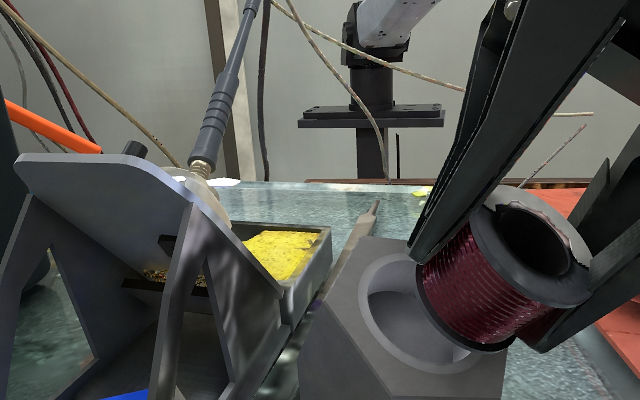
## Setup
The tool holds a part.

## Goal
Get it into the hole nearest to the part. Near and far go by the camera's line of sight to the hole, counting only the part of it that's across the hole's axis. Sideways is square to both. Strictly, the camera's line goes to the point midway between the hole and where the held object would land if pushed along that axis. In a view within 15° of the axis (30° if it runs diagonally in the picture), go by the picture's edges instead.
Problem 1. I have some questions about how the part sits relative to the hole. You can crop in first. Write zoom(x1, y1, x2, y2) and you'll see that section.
zoom(300, 130, 570, 400)
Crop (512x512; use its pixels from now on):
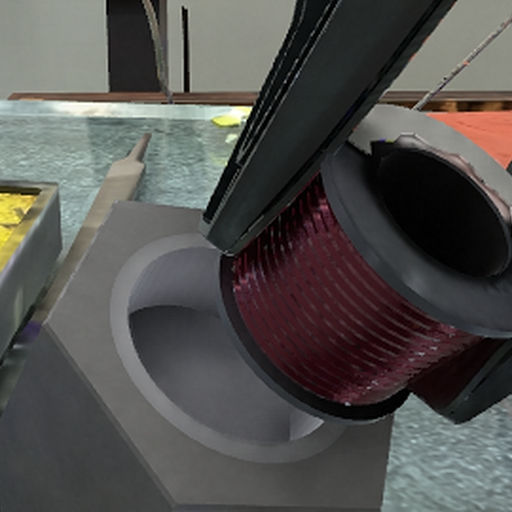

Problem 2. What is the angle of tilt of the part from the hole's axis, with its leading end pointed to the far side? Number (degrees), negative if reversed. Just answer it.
0

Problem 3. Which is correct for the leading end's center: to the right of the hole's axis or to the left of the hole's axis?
right

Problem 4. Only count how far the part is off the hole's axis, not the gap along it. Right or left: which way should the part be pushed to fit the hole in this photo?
It should be pushed to the left.

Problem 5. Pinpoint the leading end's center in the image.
(313, 314)

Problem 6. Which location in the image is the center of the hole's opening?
(234, 336)

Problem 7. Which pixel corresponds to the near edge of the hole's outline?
(176, 406)

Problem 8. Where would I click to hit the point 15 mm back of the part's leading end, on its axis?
(383, 257)

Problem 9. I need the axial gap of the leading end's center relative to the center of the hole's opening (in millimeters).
9.4

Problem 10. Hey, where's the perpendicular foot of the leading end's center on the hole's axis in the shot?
(261, 298)

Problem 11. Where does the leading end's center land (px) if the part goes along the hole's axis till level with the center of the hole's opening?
(283, 351)

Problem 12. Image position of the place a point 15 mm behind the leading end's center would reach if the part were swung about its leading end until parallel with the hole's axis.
(369, 246)
